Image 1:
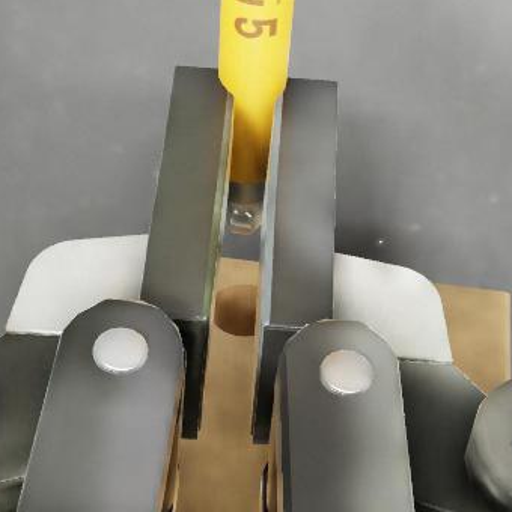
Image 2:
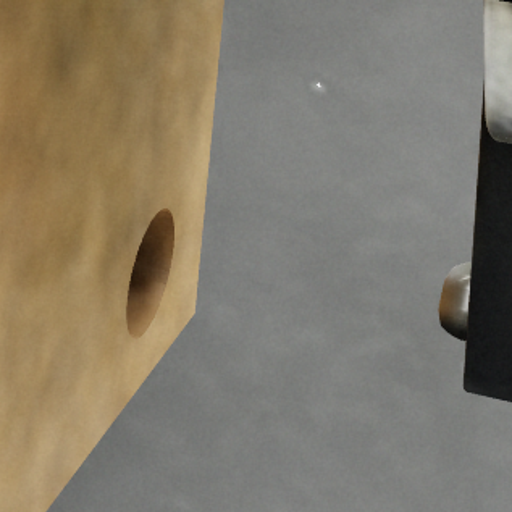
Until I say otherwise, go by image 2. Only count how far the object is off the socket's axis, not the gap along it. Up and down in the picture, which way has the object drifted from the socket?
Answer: Up
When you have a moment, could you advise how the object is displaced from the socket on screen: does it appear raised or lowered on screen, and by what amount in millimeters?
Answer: Raised, 4 mm
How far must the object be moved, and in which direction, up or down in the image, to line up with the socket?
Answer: 4 mm down
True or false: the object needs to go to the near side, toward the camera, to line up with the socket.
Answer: False
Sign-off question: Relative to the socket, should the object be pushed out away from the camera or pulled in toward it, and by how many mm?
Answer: Out away from the camera, 2 mm
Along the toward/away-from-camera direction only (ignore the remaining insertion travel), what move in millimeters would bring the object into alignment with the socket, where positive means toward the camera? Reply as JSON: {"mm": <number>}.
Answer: {"mm": -2}
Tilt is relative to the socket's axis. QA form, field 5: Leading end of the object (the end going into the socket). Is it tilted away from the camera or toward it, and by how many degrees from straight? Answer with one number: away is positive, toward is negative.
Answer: 2°
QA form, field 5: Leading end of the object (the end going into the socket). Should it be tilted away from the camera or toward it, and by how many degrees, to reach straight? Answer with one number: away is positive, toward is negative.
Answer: -2°
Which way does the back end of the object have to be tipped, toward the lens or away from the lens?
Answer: Away from the lens
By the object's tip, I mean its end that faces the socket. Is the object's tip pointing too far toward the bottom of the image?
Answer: Yes
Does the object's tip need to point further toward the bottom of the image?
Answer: No
